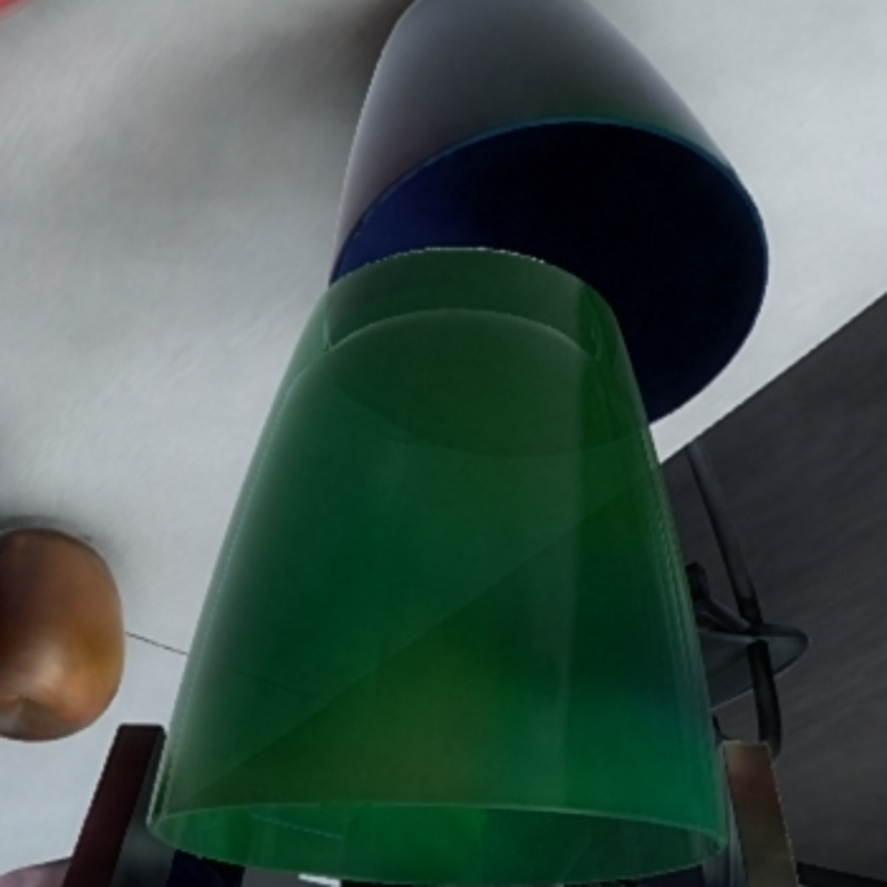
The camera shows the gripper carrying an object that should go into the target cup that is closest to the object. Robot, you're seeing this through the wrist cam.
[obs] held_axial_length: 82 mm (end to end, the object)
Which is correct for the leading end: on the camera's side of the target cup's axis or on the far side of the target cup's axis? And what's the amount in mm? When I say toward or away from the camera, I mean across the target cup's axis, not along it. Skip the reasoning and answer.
8 mm to the camera's side
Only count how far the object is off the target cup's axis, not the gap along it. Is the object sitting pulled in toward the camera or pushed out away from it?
Pulled in toward the camera, 8 mm.
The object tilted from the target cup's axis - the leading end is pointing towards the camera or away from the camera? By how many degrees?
13 deg towards
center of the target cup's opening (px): (553, 304)
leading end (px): (462, 337)
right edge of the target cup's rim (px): (764, 266)
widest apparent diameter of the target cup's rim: 432 px
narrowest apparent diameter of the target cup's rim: 318 px
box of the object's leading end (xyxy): [305, 243, 619, 412]
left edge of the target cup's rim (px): (339, 345)
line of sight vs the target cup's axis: 43 deg
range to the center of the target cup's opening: 21.0 cm
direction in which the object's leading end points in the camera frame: [0.04, -0.88, 0.47]
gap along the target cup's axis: 12 mm
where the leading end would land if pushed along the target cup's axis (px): (455, 288)
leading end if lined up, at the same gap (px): (564, 353)
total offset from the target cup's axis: 18 mm
